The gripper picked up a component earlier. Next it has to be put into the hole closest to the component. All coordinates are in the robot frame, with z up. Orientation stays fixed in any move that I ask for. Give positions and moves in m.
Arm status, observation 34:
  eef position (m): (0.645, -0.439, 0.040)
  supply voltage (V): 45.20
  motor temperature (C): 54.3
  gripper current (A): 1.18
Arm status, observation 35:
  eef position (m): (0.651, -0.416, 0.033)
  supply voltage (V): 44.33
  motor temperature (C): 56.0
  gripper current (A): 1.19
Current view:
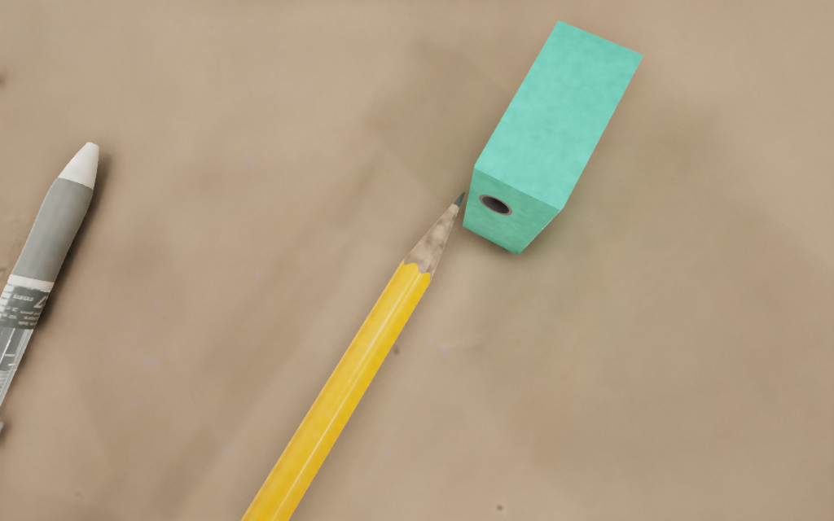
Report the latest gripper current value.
1.19 A
